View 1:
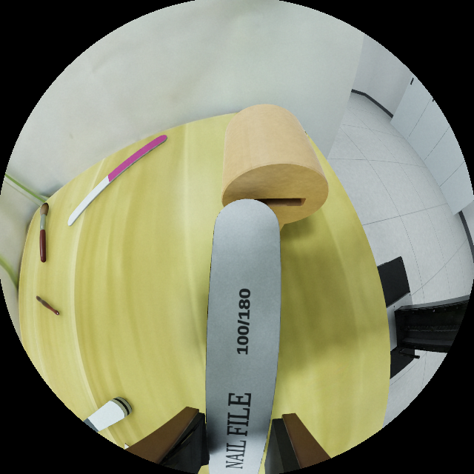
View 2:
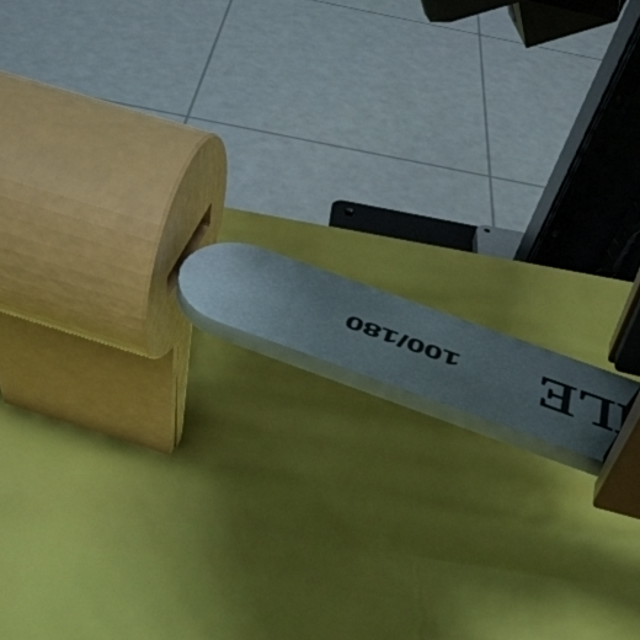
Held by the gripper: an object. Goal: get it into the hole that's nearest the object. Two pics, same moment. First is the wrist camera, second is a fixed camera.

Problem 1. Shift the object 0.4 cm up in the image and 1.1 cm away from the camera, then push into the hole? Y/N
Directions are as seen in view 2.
No. Swing the object's tail end 3° up in the image, pivoting on its leading end. Then make that move, and slide it straight in.
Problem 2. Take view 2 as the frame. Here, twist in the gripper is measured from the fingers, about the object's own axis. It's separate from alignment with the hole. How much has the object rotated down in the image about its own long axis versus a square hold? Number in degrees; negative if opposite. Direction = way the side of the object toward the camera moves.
-1
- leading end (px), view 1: (247, 201)
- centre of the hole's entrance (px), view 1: (276, 202)
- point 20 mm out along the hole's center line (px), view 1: (283, 256)
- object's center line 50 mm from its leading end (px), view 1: (241, 366)
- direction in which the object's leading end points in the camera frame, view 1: [0.04, -0.94, 0.35]
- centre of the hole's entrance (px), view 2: (189, 249)
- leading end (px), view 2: (181, 270)
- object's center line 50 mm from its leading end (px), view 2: (483, 378)
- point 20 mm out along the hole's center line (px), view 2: (301, 283)
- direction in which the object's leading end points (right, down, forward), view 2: [-0.94, -0.34, 0.07]
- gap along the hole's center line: 0.2 cm
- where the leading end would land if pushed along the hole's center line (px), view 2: (167, 265)
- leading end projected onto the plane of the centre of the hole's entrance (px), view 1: (246, 195)
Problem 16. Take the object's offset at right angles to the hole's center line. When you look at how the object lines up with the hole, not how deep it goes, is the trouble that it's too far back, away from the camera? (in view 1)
No
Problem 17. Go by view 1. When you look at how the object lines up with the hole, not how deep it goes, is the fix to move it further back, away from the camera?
Yes
